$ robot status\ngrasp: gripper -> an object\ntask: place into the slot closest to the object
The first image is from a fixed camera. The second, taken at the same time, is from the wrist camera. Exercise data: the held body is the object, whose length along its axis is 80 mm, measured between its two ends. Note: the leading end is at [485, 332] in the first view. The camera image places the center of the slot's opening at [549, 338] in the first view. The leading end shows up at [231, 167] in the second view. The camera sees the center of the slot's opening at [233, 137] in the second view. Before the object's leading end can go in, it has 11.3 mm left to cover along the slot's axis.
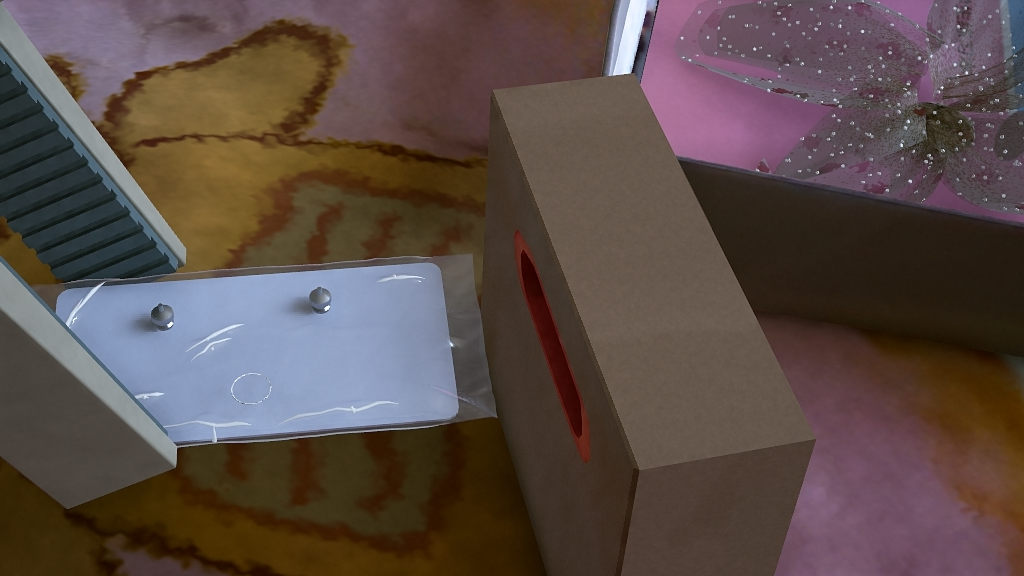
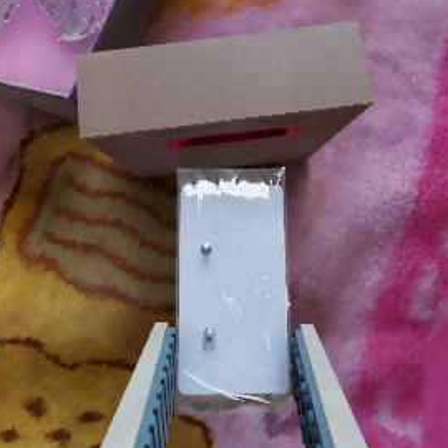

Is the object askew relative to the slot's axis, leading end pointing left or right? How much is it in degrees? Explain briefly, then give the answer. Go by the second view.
Leading end at [231, 167]
50 mm back along its center line: [231, 315]
If it were straight, that would be at [250, 315]
The difference has a component of 18.6 px left
At about 3.02 px/mm, that's 18.6 / 3.02 = 6.2 mm
Its tail end leans asin(6.2 / 50) = 7° that way, so its leading end points right
So: Right, 7°
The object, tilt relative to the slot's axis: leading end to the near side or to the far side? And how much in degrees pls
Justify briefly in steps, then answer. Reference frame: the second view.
Leading end at [231, 167]
50 mm back along its center line: [231, 315]
If it were straight, that would be at [250, 315]
The difference has a component of 0.5 px to the far side
At about 0.79 px/mm, that's 0.5 / 0.79 = 0.6 mm
Its tail end leans asin(0.6 / 50) = 1° that way, so its leading end points to the near side
So: Near side, 1°
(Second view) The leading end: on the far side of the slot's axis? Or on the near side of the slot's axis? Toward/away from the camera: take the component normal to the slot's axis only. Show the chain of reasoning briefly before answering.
The second view: leading end at [231, 167], slot at [233, 137]
The first view: leading end at [485, 332], slot at [549, 338]
Let g be the gap along the axis, d the offset away from the second view's camera, and s the offset to the right in the second view
s ≈ -2.1 mm
In the second view it looks 10.4 mm out along the axis: 0.96 g + 0.27 d = 10.4
In the first view it looks -2.7 mm across the axis (down is positive): 0.7 d + 0.72 s = -2.7
Solving: g = 11.3 mm, d = -1.7 mm
So: Near side
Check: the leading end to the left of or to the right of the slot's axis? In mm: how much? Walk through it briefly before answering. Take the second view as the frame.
Leading end at [231, 167], slot at [233, 137]
Gap along the axis ≈ 11.3 mm
Pushed straight in, it lands at [227, 137]
Its miss has a component of 5.7 px left
Scale that way ≈ 2.77 px/mm
Offset = 5.7 / 2.77 = 2.1 mm
So: Left, 2.1 mm
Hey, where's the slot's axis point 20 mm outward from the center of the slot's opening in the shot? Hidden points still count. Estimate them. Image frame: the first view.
[438, 355]
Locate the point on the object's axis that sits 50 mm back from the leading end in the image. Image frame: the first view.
[195, 354]
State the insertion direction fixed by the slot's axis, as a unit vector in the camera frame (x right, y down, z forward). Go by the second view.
[-0.12, -0.98, 0.16]
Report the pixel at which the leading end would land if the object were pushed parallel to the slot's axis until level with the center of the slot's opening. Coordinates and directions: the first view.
[547, 323]
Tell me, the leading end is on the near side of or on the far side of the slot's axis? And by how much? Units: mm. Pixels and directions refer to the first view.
Far side, 0.2 mm
